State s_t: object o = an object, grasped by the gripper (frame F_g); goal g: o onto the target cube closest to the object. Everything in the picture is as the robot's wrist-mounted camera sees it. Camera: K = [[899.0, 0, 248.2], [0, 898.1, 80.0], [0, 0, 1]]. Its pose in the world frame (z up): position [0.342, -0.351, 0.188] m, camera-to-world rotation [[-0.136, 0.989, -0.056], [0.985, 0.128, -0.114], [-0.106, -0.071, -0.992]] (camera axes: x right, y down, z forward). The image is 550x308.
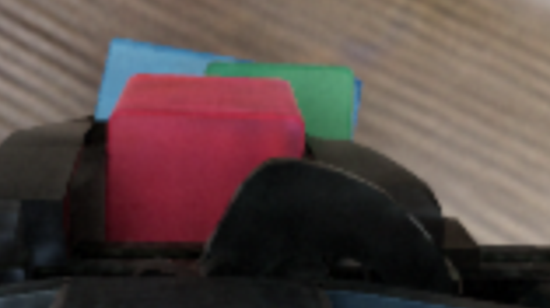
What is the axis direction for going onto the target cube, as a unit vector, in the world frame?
[0.00, 0.00, -1.00]
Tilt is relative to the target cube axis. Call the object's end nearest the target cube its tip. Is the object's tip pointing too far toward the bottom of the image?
No
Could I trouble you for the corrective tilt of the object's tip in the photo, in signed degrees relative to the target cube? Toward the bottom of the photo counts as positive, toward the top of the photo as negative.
+15°
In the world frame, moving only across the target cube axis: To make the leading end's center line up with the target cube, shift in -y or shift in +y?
+y
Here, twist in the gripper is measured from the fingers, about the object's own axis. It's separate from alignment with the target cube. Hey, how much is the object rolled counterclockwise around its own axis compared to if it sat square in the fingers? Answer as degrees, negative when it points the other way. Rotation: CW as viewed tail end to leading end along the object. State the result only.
-2
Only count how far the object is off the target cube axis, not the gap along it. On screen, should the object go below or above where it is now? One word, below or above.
above
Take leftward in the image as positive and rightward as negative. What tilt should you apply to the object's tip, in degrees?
-8°
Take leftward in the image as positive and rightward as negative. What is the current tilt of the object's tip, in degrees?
8°
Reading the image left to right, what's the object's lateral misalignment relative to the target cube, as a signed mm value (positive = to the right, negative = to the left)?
-12.4 mm
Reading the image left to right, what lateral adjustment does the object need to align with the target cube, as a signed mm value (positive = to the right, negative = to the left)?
+12.4 mm
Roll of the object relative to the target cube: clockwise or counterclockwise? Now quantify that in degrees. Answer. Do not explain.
Clockwise, 2°
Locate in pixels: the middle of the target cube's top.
x=275, y=138
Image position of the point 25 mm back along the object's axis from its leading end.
x=204, y=199
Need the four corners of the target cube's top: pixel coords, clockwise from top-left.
x=202, y=59, x=355, y=64, x=349, y=220, x=194, y=212
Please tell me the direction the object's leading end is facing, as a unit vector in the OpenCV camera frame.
[-0.05, -0.19, 0.98]
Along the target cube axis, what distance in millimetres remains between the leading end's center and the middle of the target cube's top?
Hard to tell when looking along the axis: probably 3 to 22 mm. A side view would help.
